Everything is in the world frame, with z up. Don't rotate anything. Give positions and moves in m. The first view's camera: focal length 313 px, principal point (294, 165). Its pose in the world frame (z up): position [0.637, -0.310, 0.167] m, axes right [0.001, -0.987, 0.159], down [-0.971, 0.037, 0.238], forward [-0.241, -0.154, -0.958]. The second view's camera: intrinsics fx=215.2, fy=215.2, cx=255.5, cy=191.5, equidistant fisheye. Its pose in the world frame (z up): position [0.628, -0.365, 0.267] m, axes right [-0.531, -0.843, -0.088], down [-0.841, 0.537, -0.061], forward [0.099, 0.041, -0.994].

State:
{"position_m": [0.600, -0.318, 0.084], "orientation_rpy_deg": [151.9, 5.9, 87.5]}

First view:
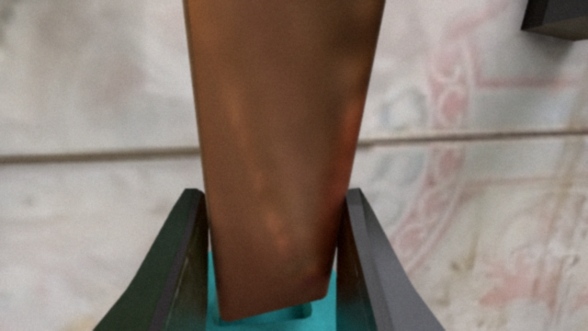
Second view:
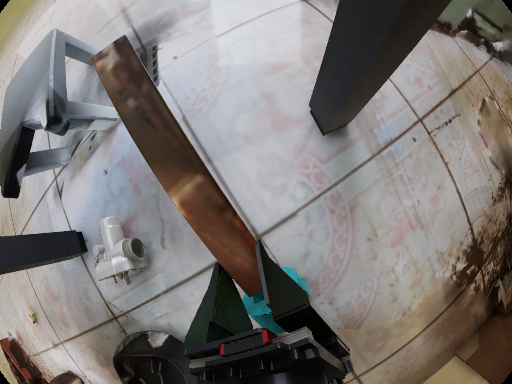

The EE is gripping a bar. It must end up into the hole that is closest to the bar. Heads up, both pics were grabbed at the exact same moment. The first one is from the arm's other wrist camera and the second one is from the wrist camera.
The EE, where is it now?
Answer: [0.600, -0.318, 0.084]
